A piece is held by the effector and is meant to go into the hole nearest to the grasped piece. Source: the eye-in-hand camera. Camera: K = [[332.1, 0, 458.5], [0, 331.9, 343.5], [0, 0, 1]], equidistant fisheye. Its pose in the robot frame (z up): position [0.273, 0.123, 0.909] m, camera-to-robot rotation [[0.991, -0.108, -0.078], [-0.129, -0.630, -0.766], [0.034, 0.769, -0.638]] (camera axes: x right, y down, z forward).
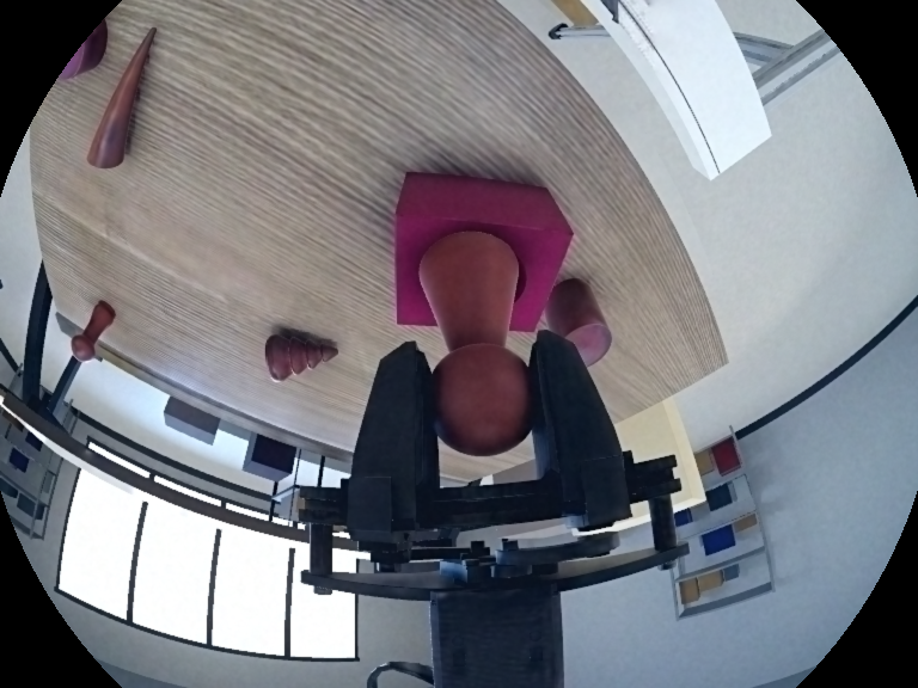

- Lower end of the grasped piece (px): (469, 272)
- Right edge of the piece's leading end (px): (518, 267)
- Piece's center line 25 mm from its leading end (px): (473, 318)
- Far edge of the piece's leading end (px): (473, 306)
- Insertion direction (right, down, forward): [-0.03, -0.77, 0.64]
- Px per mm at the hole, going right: 2.4
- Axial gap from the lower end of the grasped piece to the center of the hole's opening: 2.5 mm
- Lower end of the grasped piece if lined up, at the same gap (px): (478, 287)
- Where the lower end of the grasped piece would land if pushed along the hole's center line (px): (468, 268)
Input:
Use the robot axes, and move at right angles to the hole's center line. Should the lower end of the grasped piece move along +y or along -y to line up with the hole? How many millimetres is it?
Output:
8.4 mm -y
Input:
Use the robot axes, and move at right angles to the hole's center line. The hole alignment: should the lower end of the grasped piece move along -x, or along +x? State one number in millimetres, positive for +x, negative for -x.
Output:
3.0
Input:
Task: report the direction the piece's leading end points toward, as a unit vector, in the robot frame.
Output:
[0.00, 0.02, -1.00]
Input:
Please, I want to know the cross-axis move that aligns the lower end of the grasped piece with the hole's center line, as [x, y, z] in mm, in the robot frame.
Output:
[3.0, -8.4, 0.0]
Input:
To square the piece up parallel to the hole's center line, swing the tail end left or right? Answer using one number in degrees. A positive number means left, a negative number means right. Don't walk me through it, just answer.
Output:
0
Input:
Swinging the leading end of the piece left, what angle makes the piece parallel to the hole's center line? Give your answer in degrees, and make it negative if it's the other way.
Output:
0
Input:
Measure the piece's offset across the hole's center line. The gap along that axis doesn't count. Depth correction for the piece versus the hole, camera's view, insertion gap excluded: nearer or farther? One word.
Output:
farther
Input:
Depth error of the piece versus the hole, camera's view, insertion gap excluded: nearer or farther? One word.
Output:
nearer
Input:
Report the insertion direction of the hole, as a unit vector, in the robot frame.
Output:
[0.00, 0.00, -1.00]
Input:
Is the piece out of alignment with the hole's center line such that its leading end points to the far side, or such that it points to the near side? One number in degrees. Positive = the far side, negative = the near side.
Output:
-1
